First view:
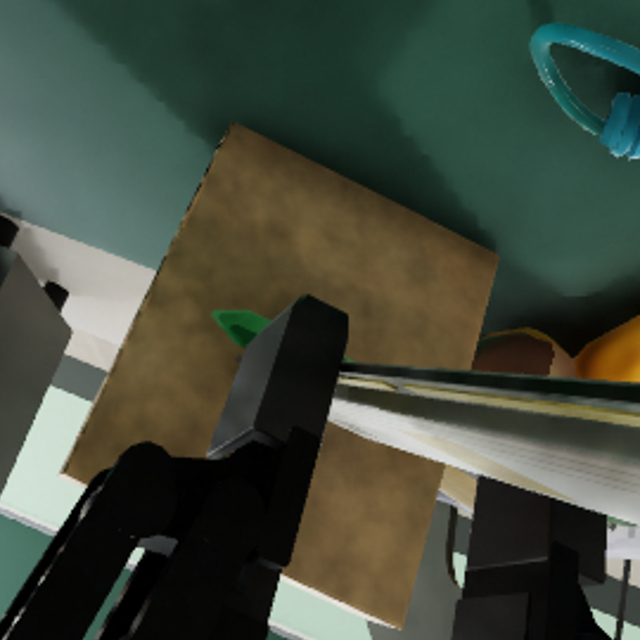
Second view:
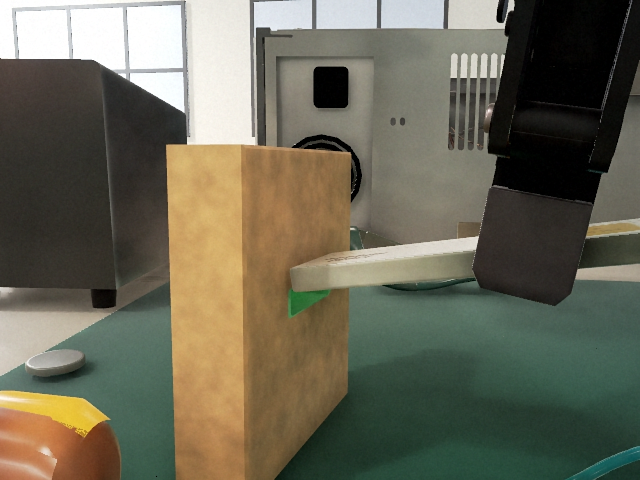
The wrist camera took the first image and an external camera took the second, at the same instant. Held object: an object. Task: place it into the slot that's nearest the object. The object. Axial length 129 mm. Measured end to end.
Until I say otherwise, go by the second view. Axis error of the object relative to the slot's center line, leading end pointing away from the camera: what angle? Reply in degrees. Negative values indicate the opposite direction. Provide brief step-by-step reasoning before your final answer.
If it were straight, the object would be seen about 69° from end-on
It's seen about 65° from end-on
Its back end leans 69 - 65 = 4° nearer to the camera, so its leading end points further from the camera
So: 4

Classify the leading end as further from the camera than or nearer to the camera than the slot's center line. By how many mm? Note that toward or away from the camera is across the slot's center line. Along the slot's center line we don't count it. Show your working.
The second view: leading end at (316, 269), slot at (314, 290)
The first view: leading end at (304, 391), slot at (289, 349)
Let g be the gap along the axis, d the offset away from the second view's camera, and s the offset downward in the second view
s ≈ -5.5 mm
In the second view it looks -0.2 mm out along the axis: 0.93 g + 0.36 d + 0.01 s = -0.2
In the first view it looks 8.4 mm across the axis (down is positive): -0.91 d - 0.42 s = 8.4
Solving: g = 2.4 mm, d = -6.7 mm
So: 6.7 mm nearer

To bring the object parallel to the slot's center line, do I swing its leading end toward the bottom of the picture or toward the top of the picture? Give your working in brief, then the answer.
Leading end at (316, 269)
50 mm back along its center line: (516, 249)
If it were straight, that would be at (517, 286)
The difference has a component of 35.7 px toward the top of the picture
At about 4.39 px/mm, that's 35.7 / 4.39 = 8.1 mm
Its back end leans asin(8.1 / 50) = 9° that way, so its leading end points toward the bottom of the picture
So: Up
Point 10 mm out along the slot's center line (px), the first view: (304, 340)
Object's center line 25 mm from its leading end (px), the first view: (347, 399)
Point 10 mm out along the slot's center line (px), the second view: (349, 293)
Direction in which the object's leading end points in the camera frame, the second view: [-0.90, 0.11, 0.41]
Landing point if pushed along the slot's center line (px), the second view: (307, 269)
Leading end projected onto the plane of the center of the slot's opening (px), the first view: (300, 392)
